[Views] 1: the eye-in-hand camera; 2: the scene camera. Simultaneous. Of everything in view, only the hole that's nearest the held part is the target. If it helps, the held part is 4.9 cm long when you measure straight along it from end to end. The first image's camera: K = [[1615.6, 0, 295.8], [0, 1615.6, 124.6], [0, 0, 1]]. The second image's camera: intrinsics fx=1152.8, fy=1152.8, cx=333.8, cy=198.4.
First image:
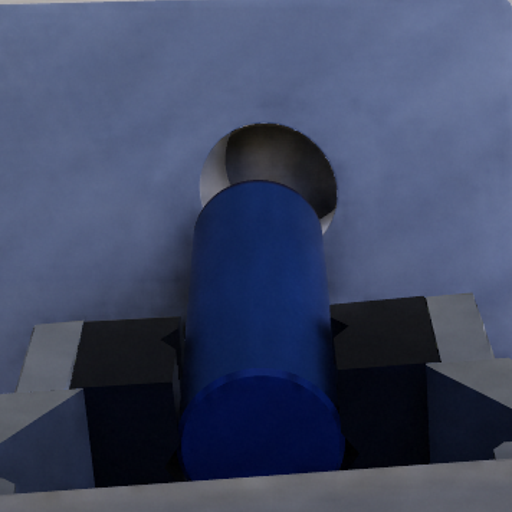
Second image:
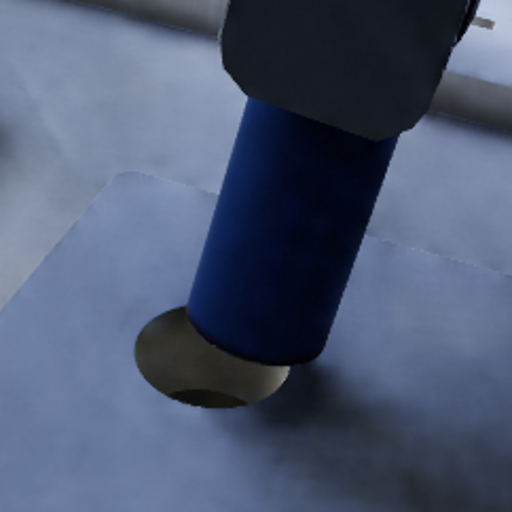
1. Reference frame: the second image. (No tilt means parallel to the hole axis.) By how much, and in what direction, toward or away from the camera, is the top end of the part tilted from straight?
10° away from the camera

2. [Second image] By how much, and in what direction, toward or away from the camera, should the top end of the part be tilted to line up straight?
10° toward the camera

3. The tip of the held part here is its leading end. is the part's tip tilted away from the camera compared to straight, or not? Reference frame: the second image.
no

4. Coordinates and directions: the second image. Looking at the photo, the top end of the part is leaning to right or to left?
right

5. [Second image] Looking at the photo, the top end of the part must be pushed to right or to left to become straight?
left

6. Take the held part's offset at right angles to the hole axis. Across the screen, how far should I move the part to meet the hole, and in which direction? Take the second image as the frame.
4 mm to the left

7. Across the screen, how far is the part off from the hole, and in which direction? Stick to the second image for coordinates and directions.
4 mm to the right

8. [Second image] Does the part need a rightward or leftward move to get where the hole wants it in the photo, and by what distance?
Leftward, 4 mm

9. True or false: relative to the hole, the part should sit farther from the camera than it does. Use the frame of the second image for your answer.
True

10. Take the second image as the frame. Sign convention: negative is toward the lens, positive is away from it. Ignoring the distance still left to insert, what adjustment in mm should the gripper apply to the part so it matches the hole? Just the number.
1
